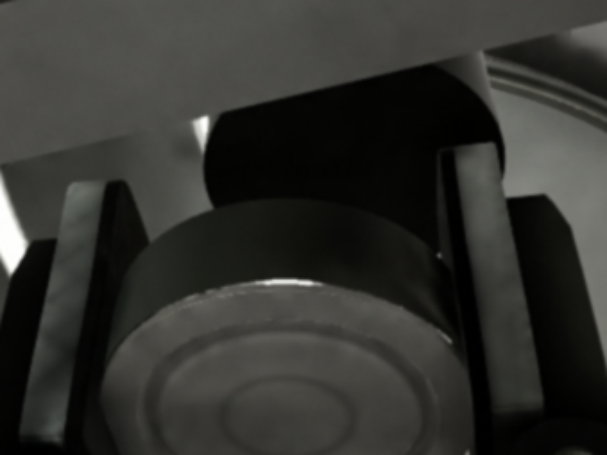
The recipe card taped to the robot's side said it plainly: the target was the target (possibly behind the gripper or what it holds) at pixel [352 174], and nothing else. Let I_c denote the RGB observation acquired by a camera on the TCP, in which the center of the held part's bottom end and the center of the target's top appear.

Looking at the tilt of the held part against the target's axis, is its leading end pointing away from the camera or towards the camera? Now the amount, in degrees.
Away, 2°
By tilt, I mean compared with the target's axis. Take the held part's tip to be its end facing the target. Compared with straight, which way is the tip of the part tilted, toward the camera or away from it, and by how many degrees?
Away from the camera, 2°
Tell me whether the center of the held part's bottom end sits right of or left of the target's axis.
Left
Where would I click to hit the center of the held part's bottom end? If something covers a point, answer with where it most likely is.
(288, 329)
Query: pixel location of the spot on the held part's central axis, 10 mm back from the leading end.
(287, 399)
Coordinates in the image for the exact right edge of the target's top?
(506, 169)
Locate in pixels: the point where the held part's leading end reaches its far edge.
(295, 434)
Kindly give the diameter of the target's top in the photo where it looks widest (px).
304 px
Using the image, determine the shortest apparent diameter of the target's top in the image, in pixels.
224 px
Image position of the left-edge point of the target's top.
(202, 178)
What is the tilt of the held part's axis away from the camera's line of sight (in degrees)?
48°
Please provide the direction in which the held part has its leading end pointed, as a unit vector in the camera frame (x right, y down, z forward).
[0.05, -0.64, 0.77]
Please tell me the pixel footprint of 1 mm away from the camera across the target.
5.6
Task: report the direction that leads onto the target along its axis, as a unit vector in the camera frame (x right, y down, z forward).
[0.04, -0.67, 0.74]
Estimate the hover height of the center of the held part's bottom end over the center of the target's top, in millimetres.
26.1 mm
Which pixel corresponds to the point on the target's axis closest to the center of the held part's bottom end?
(362, 326)
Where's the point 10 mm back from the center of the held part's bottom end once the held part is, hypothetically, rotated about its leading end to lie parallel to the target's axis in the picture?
(288, 401)
